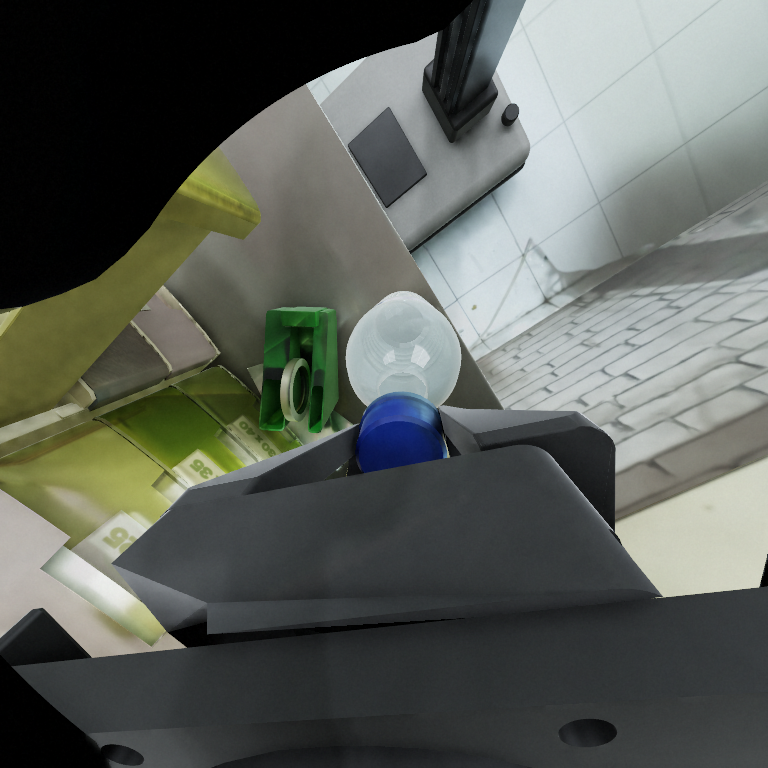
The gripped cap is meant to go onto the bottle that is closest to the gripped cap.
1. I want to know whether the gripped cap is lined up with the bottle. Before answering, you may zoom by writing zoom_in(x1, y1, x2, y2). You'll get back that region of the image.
zoom_in(320, 340, 480, 500)
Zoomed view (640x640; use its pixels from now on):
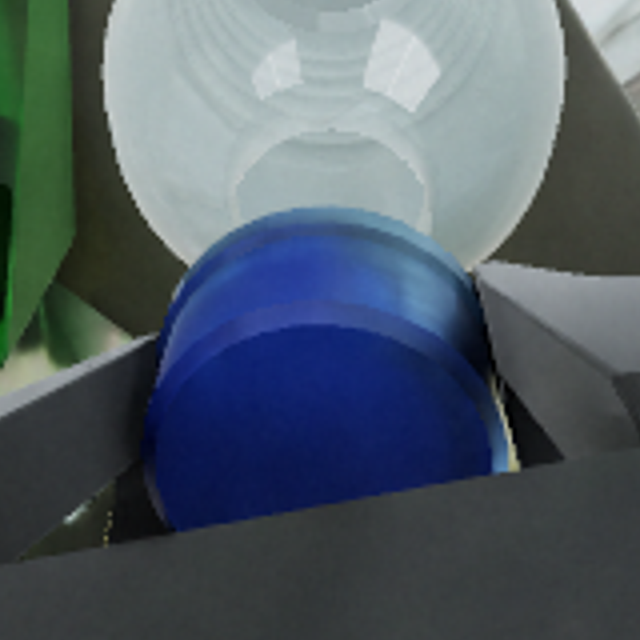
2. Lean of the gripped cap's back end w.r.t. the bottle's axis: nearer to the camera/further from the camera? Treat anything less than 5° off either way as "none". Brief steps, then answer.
If it were straight, the gripped cap would be seen about 29° from end-on
It's seen about 31° from end-on
Its back end leans 31 - 29 = 2° further from the camera, so its leading end points nearer to the camera
Answer: none
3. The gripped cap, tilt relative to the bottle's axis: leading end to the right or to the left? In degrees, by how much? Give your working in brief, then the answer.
Leading end at (326, 359)
20 mm back along its center line: (322, 473)
If it were straight, that would be at (325, 467)
The difference has a component of 3.2 px to the left
At about 11.16 px/mm, that's 3.2 / 11.16 = 0.3 mm
Its back end leans asin(0.3 / 20) = 1° that way, so its leading end points to the right
Answer: right, 1°
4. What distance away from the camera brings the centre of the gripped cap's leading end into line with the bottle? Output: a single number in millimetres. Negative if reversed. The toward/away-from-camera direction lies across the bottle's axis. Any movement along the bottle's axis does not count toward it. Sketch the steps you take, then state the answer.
Leading end at (326, 359), bottle at (329, 225)
Gap along the axis ≈ 30.1 mm
Pushed straight on, it lands at (328, 248)
Its miss has a component of 22.3 px further from the camera
Scale that way ≈ 7.11 px/mm
Offset = 22.3 / 7.11 = 3.1 mm
Answer: -3.1
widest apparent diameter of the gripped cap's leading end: 334 px
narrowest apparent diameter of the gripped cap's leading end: 290 px
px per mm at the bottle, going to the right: 7.7
